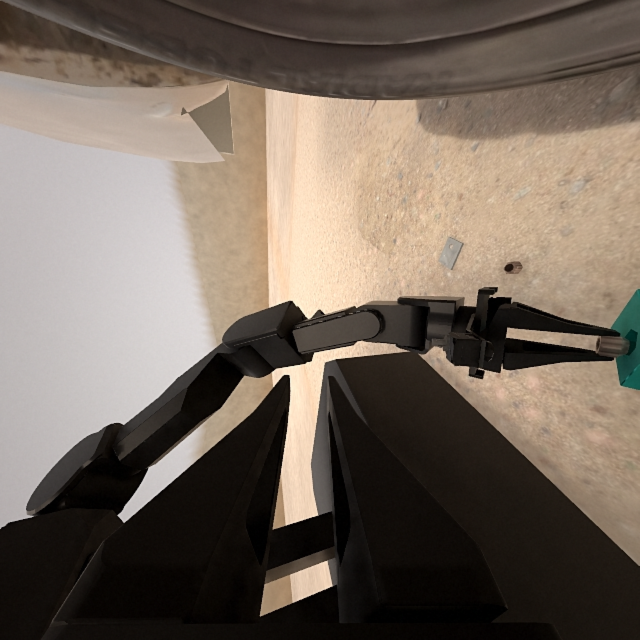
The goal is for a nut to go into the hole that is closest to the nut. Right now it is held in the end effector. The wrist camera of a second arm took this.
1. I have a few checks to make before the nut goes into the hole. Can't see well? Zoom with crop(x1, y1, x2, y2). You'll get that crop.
crop(540, 300, 640, 400)
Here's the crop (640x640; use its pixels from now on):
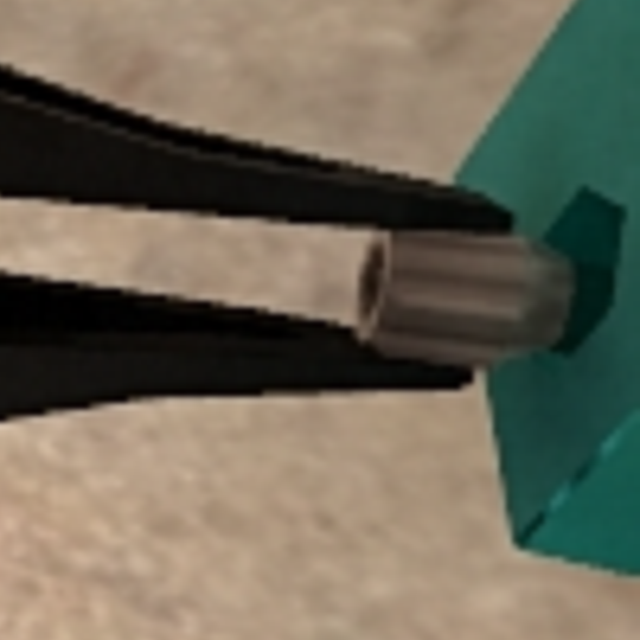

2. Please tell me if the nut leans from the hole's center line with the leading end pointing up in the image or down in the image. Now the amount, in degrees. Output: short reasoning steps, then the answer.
Leading end at (555, 302)
10 mm back along its center line: (435, 287)
If it were straight, that would be at (438, 283)
The difference has a component of 5.3 px down in the image
At about 7.1 px/mm, that's 5.3 / 7.1 = 0.7 mm
Its back end leans asin(0.7 / 10) = 4° that way, so its leading end points up in the image
Answer: 4° up

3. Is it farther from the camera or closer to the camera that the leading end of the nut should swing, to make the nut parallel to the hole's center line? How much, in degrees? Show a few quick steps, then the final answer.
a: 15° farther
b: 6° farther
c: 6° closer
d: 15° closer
If it were straight, the nut would be seen about 74° from end-on
It's seen about 80° from end-on
Its back end leans 80 - 74 = 6° farther from the camera, so its leading end points closer to the camera
Answer: b

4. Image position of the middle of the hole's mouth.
(567, 280)

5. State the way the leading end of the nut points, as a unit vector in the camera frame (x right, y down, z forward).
[0.69, 0.12, -0.71]

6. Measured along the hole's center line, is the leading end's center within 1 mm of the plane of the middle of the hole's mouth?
yes

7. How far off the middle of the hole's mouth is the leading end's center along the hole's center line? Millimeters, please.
0.8 mm

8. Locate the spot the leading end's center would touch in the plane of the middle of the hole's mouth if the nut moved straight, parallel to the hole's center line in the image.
(565, 303)

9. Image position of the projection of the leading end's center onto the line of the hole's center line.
(558, 279)
